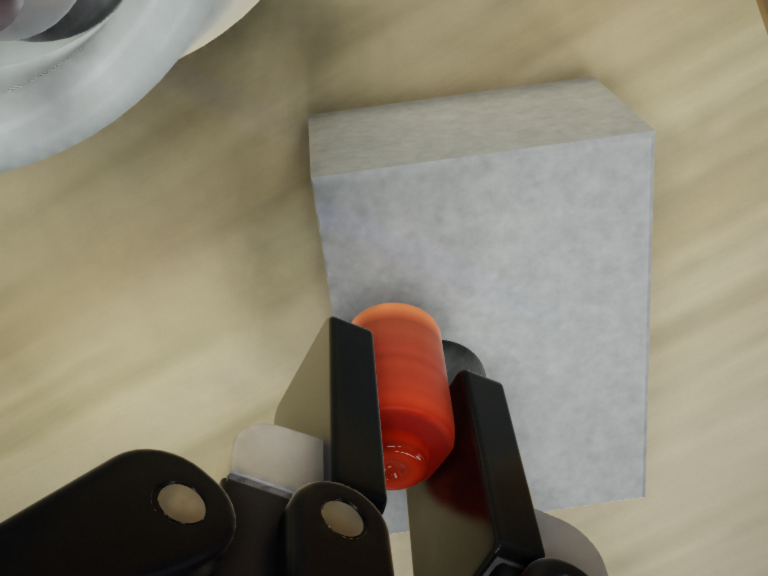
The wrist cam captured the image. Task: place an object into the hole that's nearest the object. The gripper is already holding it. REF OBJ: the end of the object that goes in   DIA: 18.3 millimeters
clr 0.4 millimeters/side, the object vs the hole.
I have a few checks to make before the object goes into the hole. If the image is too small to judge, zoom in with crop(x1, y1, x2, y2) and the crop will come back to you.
crop(90, 126, 540, 576)
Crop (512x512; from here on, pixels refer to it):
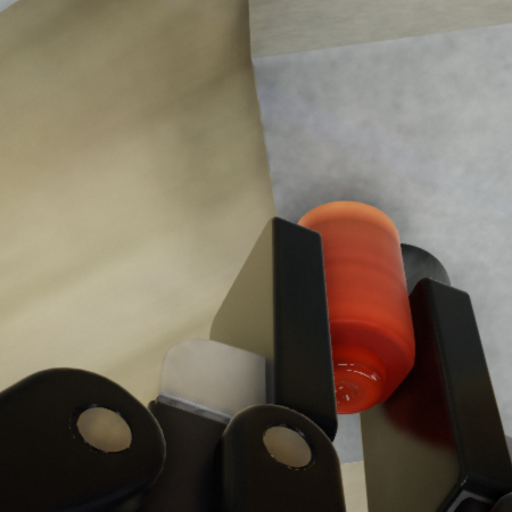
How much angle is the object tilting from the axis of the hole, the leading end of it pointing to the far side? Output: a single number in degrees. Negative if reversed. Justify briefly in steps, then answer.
If it were straight, the object would be seen about 31° from end-on
It's seen about 44° from end-on
Its back end leans 44 - 31 = 13° to the far side, so its leading end points to the near side
=> -13
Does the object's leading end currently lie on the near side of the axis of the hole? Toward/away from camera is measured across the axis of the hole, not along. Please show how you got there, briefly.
Leading end at x=345, y=239, hole at x=389, y=296
Gap along the axis ≈ 2.2 mm
Pushed straight in, it lands at x=344, y=231
Its miss has a component of 72.9 px to the near side
Scale that way ≈ 5.57 px/mm
Offset = 72.9 / 5.57 = 13.1 mm
=> Yes
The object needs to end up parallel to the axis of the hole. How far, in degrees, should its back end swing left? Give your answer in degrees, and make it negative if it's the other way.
-8
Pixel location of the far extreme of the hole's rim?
x=400, y=345
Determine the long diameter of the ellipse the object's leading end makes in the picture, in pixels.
107 px
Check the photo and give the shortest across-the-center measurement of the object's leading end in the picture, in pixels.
77 px
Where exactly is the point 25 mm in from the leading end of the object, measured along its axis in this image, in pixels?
x=343, y=373
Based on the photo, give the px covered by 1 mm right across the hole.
6.5
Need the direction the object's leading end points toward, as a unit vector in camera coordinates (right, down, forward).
[0.02, -0.65, 0.76]
